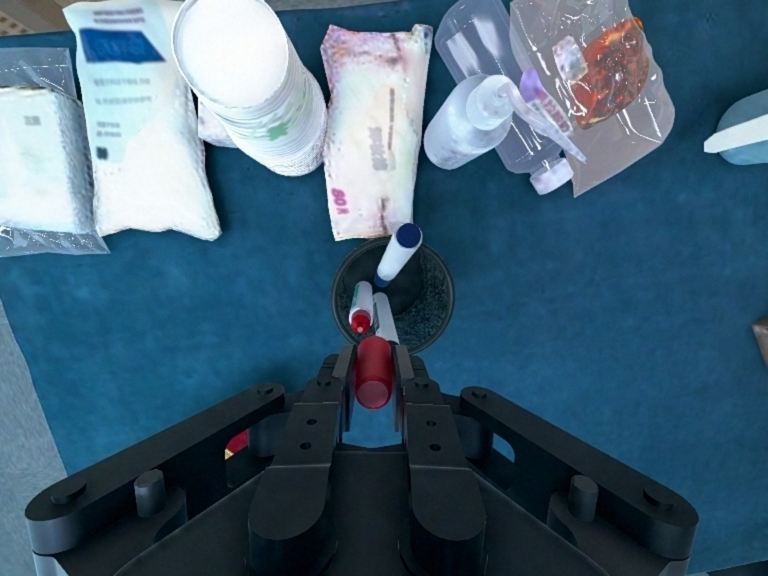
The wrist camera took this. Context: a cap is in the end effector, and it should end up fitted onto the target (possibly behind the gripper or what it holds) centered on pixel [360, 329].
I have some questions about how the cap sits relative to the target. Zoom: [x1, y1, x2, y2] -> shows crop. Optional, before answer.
[320, 290, 420, 390]
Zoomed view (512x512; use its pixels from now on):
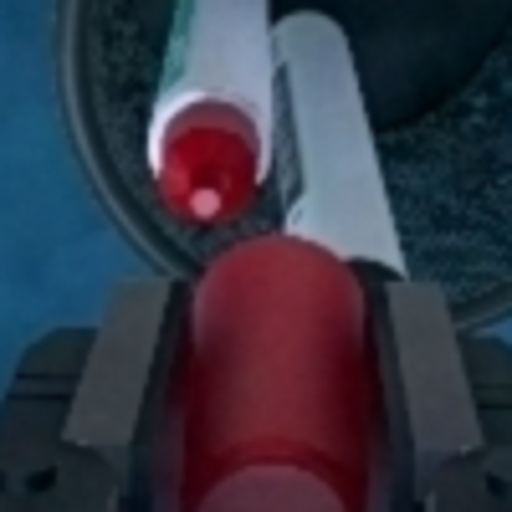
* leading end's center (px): (279, 316)
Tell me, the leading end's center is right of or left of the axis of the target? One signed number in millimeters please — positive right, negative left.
7
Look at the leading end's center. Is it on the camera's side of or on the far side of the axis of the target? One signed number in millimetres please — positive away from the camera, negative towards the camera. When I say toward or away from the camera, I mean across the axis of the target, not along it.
3
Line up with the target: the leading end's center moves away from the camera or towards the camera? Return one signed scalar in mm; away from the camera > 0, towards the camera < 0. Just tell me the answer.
-3
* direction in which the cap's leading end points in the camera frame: [-0.02, -0.18, 0.98]
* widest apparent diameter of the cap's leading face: 174 px
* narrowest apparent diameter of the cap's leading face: 163 px
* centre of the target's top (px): (206, 202)
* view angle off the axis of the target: 18.3 degrees
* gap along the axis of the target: 29 mm
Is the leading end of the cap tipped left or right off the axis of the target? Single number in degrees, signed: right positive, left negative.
3.6
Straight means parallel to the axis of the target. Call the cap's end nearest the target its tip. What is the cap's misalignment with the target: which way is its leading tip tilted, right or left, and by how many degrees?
Right, 3.6 degrees
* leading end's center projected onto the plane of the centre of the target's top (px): (266, 222)
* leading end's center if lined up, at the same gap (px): (208, 293)
